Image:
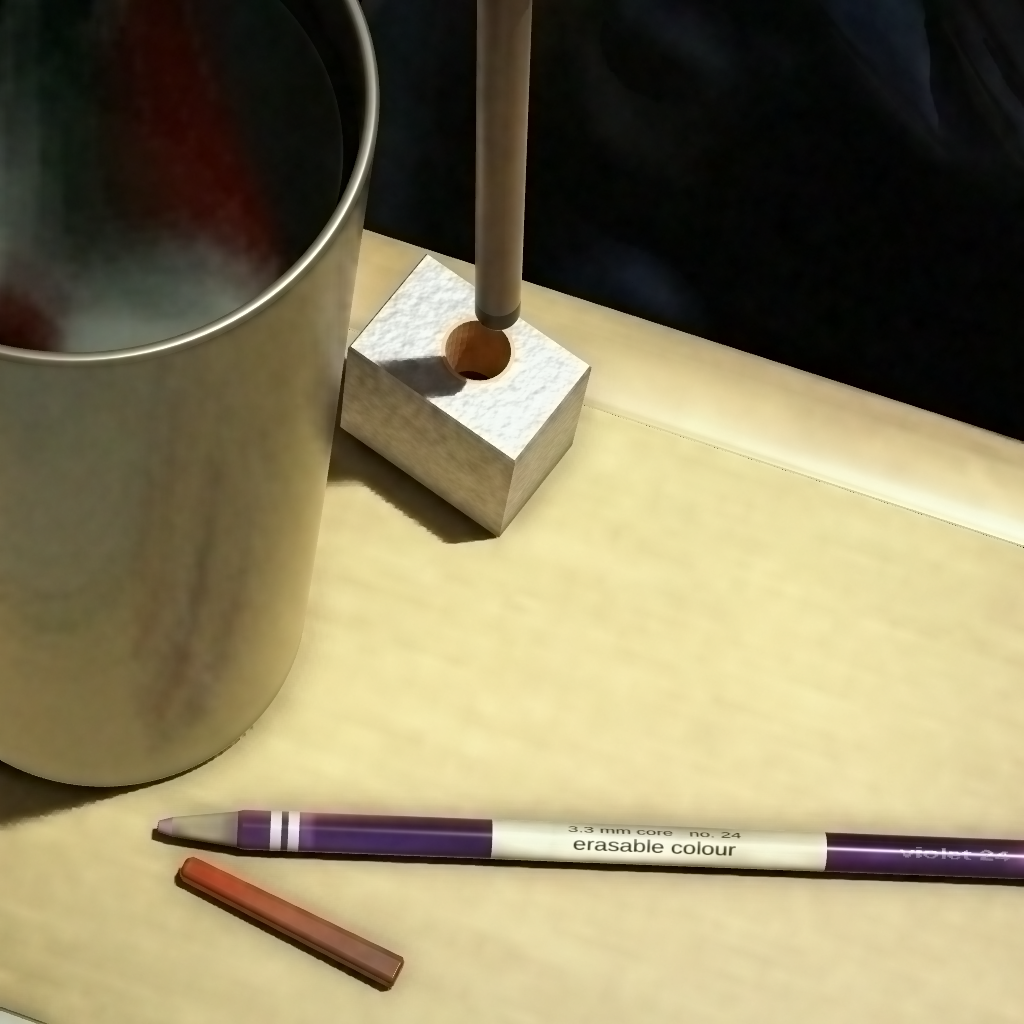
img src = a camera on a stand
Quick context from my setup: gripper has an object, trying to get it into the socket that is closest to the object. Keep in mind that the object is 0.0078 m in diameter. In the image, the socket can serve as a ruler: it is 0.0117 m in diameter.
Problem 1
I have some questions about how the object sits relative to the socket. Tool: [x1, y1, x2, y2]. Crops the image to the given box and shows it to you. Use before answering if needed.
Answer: [320, 180, 600, 460]
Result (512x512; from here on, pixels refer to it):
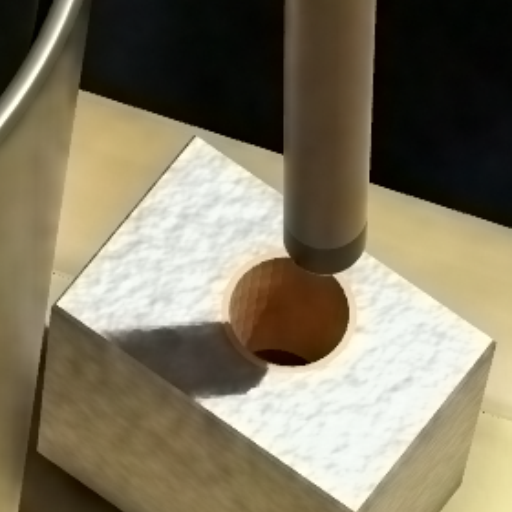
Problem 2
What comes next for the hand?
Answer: Swing the object's rear end 4° to the right, pivoting on its leading end. Move the object 2.1 mm to the left and 3.8 mm further from the camera. Then guide it straight in.
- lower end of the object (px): [324, 241]
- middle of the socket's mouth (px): [289, 311]
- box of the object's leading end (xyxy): [283, 203, 366, 279]
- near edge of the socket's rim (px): [279, 365]
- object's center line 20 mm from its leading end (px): [326, 148]
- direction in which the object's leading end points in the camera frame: [-0.01, 0.36, 0.93]
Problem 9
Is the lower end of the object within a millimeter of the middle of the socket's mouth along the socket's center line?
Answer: no
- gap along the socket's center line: 24.6 mm
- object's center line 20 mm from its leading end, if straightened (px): [342, 145]
